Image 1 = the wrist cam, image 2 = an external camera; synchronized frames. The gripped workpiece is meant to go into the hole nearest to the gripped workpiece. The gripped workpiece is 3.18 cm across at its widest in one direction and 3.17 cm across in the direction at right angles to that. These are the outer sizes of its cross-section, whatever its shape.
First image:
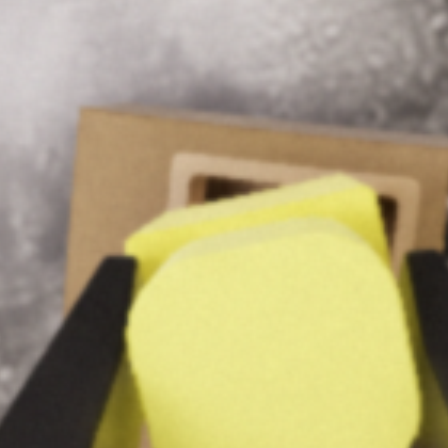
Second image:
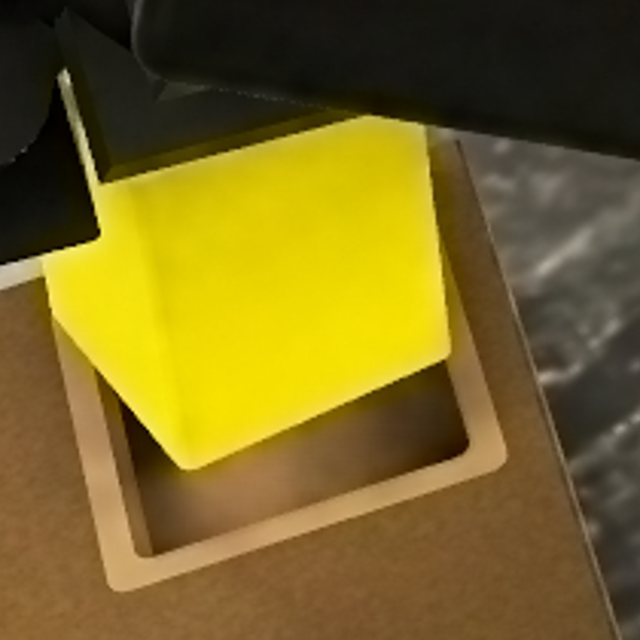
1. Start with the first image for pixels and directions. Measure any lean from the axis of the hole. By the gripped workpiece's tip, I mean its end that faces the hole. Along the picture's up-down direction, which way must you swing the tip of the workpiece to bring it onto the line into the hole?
Upward
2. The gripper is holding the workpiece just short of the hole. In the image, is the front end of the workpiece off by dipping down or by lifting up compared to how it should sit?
down
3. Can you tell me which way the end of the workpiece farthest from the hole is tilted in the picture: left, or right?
Right
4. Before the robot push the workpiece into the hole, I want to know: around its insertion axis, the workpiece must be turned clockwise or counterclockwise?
Clockwise
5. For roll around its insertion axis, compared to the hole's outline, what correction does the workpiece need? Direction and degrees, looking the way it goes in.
Clockwise 19°
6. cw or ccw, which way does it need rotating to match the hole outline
cw
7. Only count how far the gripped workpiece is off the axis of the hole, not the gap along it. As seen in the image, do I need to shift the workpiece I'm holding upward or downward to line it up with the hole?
downward
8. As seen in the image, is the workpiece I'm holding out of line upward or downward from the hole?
upward
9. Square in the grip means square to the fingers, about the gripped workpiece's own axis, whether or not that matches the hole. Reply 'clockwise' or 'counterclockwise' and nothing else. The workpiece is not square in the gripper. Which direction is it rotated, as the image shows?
counterclockwise
